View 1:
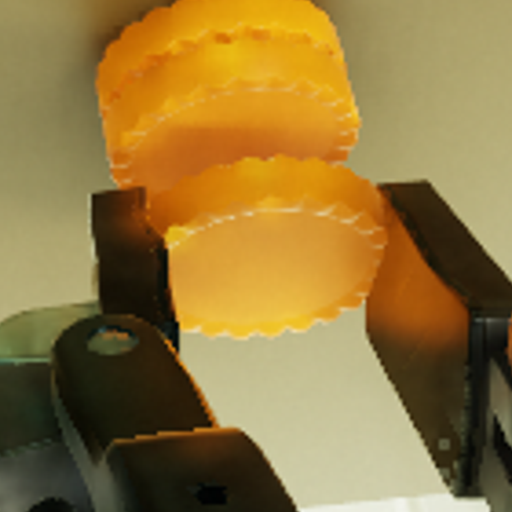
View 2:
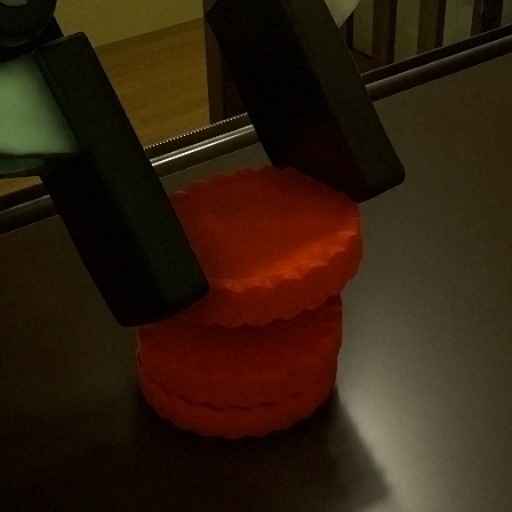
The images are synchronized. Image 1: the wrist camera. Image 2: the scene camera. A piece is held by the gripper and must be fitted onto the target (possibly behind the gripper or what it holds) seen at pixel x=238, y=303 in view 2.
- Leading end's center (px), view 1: (256, 230)
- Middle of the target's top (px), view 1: (235, 154)
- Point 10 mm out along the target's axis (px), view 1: (251, 222)
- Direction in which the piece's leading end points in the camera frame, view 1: [-0.04, -0.79, 0.61]
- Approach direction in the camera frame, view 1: [-0.12, -0.83, 0.54]
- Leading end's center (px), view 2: (254, 259)
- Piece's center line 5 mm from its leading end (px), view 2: (249, 230)
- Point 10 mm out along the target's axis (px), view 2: (235, 250)
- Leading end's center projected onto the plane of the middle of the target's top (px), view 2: (256, 309)
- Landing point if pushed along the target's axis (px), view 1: (241, 166)
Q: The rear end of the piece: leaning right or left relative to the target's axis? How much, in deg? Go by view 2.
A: 6° left
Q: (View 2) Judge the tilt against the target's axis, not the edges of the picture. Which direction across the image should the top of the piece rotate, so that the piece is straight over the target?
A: Right
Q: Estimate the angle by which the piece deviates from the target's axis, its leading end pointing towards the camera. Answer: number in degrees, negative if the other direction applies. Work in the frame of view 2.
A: 1
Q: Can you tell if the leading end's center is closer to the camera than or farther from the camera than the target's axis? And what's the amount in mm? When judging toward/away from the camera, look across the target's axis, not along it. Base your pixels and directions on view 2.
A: 2 mm closer
